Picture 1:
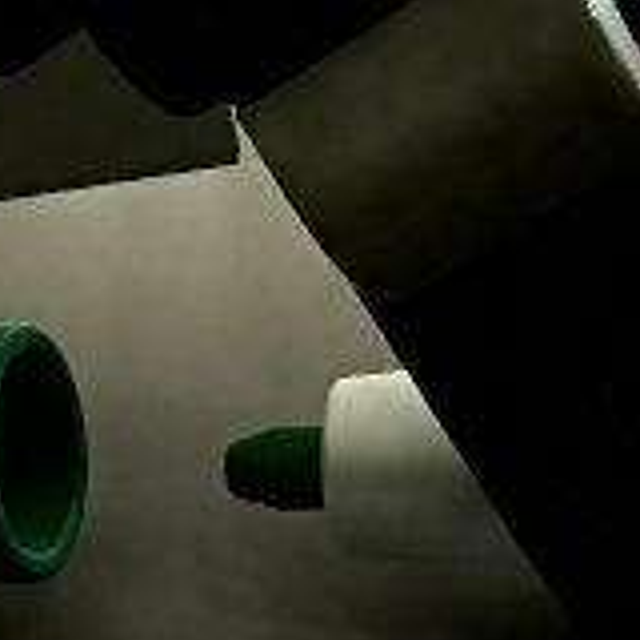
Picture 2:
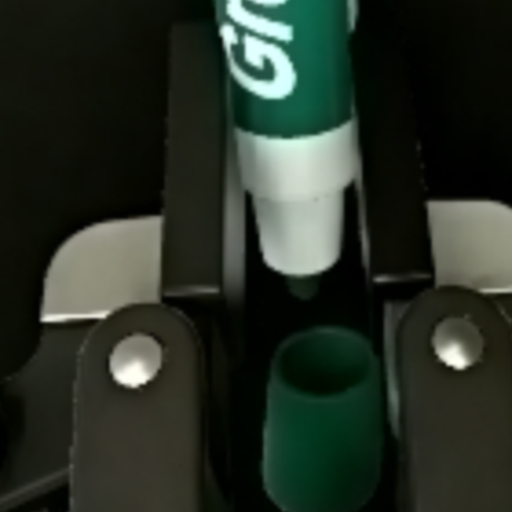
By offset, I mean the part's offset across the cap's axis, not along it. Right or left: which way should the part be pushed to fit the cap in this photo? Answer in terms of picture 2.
It should be pushed to the right.
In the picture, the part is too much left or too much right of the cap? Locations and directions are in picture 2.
Too much left
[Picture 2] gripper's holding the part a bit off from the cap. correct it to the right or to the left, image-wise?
to the right
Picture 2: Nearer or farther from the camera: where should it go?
nearer
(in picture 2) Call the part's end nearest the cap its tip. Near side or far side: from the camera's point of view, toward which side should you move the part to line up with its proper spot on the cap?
Near side
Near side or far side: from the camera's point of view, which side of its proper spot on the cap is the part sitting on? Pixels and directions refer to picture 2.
Far side
